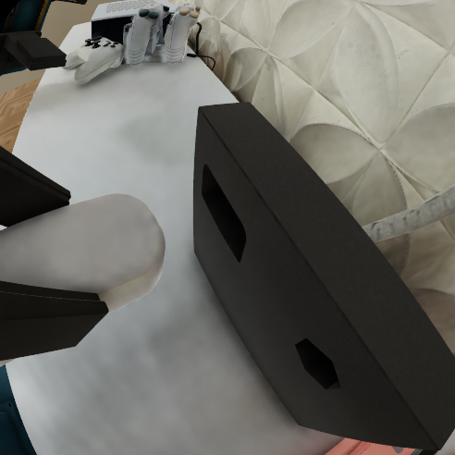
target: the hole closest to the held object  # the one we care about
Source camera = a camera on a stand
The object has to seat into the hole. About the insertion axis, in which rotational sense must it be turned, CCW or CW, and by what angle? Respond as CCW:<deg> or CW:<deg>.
CCW:2
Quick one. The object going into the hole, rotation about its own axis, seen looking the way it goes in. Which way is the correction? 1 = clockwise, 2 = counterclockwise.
2
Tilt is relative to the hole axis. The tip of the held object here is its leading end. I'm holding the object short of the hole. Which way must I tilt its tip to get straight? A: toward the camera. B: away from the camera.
A
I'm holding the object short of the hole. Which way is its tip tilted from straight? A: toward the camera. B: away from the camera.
B
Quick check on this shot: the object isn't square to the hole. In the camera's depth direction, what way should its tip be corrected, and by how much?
Toward the camera, 15°
